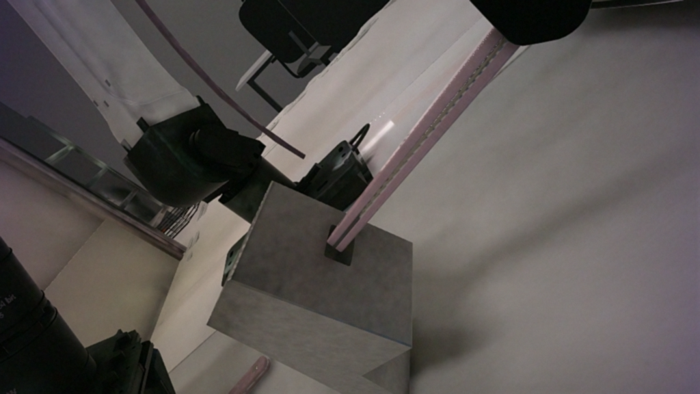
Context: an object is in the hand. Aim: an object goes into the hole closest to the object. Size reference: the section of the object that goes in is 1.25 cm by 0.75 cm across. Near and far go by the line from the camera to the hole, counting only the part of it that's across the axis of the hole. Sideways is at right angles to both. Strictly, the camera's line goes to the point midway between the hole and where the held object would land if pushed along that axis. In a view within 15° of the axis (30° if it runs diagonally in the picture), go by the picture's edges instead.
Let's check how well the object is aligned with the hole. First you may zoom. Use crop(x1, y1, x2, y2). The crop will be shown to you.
crop(280, 170, 410, 300)
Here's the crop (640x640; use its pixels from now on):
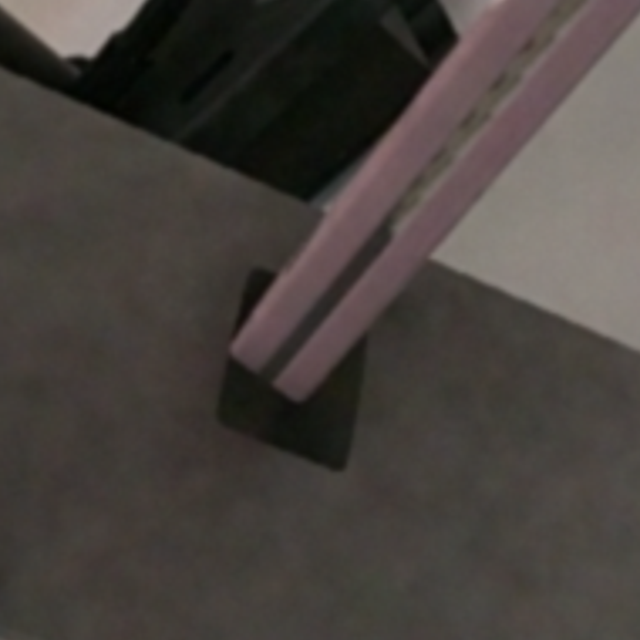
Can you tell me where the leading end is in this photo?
(278, 351)
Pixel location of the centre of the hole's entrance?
(297, 366)
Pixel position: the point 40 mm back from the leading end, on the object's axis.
(521, 57)
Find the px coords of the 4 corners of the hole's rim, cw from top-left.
(249, 262), (372, 315), (347, 476), (212, 422)
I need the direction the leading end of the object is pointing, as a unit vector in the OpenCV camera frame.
[-0.44, 0.59, 0.68]
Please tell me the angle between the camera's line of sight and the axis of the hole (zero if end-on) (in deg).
41.1°
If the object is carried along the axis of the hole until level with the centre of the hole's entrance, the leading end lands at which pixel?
(277, 353)
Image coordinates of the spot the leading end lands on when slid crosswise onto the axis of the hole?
(298, 364)
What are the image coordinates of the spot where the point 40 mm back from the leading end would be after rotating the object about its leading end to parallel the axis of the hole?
(522, 53)
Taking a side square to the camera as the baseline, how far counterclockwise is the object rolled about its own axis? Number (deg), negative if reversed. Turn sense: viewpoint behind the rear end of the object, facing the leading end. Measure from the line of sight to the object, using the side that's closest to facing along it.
5.6
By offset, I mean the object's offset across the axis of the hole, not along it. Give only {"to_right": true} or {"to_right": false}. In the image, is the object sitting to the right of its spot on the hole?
{"to_right": false}
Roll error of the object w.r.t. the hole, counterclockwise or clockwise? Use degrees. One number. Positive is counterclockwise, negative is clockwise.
-16.4
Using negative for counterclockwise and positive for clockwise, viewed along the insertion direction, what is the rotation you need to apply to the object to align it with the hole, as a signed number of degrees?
-16.4°
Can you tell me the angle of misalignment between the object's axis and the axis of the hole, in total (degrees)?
0.7°
